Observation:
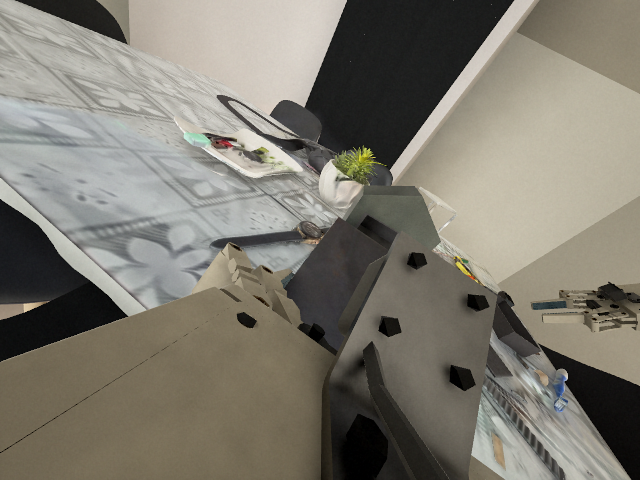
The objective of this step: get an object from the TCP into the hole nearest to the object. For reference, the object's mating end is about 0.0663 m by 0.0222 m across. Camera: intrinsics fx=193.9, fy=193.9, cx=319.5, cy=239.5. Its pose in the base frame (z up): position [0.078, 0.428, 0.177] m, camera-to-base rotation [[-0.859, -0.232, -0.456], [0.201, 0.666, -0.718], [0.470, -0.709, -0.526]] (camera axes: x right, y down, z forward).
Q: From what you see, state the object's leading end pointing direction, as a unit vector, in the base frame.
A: [-0.57, -0.79, 0.23]
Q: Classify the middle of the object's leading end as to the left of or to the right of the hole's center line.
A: left
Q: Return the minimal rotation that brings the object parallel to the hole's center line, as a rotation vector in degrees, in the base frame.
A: [12, -6, 8]
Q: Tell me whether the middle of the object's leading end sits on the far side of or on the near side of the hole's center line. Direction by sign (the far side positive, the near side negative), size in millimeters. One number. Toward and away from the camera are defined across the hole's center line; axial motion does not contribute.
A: -13.9
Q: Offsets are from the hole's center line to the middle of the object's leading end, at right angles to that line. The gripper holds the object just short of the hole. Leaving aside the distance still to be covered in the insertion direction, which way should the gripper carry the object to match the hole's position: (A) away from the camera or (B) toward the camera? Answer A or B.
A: A
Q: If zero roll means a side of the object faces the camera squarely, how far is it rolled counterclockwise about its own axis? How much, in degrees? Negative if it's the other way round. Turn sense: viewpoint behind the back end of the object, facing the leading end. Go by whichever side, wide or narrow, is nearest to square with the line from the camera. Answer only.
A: -9
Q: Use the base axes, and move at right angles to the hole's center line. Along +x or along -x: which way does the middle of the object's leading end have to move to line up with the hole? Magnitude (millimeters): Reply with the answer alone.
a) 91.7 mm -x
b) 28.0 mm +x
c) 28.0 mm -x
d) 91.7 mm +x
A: c
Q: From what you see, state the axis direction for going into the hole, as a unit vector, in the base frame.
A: [-0.46, -0.89, 0.00]
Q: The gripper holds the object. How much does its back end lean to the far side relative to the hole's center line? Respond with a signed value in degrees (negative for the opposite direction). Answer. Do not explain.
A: 6
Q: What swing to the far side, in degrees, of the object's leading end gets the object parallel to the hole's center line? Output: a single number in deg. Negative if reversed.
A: 6
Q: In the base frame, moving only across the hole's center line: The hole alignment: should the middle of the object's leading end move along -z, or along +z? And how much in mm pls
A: +z, 6.9 mm
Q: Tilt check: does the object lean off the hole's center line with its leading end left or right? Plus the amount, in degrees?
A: right, 15°
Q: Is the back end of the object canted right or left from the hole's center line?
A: left
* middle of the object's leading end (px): (359, 239)
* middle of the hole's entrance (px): (385, 238)
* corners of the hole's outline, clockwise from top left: (367, 214), (418, 245), (402, 260), (354, 231)
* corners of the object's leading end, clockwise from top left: (338, 216), (391, 251), (378, 262), (330, 229)
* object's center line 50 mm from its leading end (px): (342, 270)
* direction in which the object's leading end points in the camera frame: [0.44, -0.56, 0.70]
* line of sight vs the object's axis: 39°
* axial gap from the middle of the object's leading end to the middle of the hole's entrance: 27.4 mm
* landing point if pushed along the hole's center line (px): (360, 228)
